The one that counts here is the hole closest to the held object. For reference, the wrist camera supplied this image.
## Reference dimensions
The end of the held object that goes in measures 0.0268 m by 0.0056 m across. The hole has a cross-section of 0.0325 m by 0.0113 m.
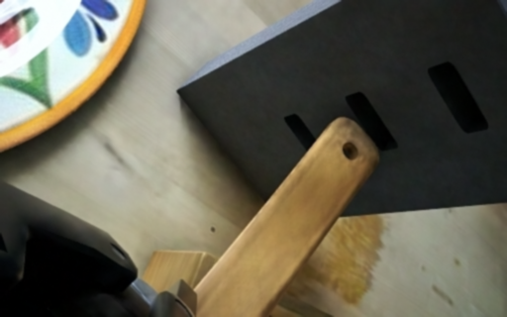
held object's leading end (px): (361, 134)
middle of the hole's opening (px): (371, 122)
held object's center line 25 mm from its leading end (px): (335, 166)
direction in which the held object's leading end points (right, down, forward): [0.55, -0.55, 0.63]
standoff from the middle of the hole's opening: 9.3 mm
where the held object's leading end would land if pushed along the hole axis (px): (369, 122)
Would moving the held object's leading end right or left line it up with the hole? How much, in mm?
0.7 mm right
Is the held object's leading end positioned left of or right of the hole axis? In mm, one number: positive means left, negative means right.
0.7
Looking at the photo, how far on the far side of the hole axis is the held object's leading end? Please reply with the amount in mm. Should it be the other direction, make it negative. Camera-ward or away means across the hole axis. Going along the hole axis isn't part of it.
0.4
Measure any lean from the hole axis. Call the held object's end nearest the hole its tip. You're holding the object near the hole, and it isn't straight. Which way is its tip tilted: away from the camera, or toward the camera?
away
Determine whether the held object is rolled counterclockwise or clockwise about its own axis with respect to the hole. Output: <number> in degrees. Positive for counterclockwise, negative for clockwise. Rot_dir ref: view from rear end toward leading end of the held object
15
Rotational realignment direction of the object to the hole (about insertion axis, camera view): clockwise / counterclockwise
clockwise
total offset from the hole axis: 0.8 mm
